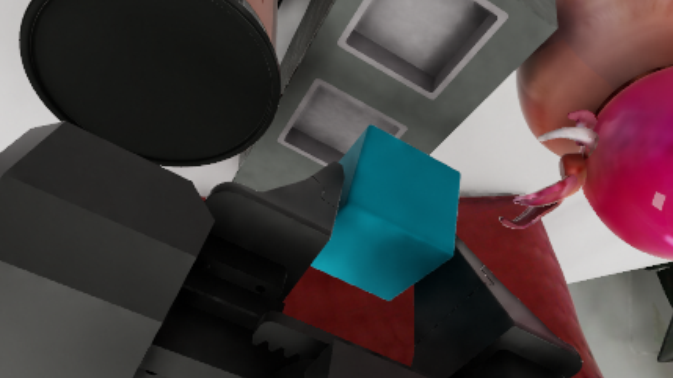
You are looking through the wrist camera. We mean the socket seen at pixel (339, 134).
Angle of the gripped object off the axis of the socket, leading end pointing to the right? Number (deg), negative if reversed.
0.2
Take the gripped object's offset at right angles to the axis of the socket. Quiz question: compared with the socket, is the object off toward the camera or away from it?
Toward it
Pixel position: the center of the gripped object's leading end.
(388, 177)
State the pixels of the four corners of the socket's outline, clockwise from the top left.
(320, 80), (400, 129), (355, 180), (283, 140)
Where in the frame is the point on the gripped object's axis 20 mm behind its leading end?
(379, 214)
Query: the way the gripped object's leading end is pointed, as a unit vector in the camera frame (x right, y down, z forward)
[0.18, -0.73, 0.66]
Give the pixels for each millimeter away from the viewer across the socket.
1.5
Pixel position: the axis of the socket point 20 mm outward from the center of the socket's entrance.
(328, 163)
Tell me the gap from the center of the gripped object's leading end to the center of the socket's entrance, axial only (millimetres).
38.1
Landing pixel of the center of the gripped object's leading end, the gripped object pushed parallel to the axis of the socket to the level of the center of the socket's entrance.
(403, 118)
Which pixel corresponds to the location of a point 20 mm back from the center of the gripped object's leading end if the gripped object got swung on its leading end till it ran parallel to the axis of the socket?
(379, 214)
